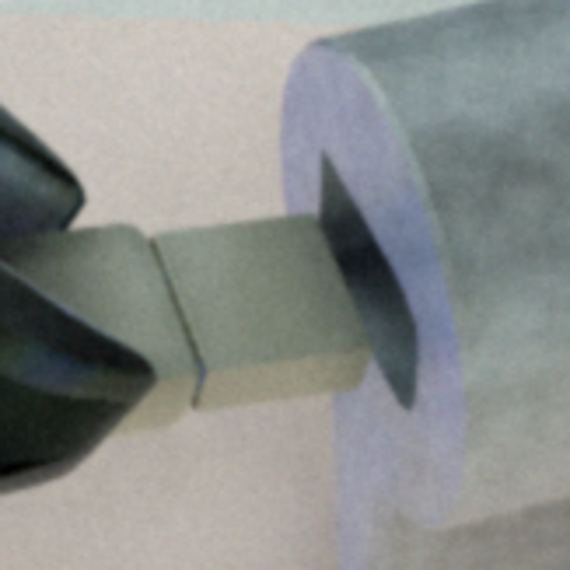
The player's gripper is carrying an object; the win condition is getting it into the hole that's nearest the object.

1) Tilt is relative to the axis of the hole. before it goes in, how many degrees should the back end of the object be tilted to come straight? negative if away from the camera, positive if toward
-6°

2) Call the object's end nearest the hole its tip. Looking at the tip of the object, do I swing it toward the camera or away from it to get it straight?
Toward

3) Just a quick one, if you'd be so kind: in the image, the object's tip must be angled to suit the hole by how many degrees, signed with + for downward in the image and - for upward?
-6°

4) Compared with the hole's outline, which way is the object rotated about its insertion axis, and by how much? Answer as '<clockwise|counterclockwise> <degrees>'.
clockwise 8

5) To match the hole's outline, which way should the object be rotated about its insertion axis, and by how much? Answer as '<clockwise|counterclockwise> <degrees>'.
counterclockwise 8
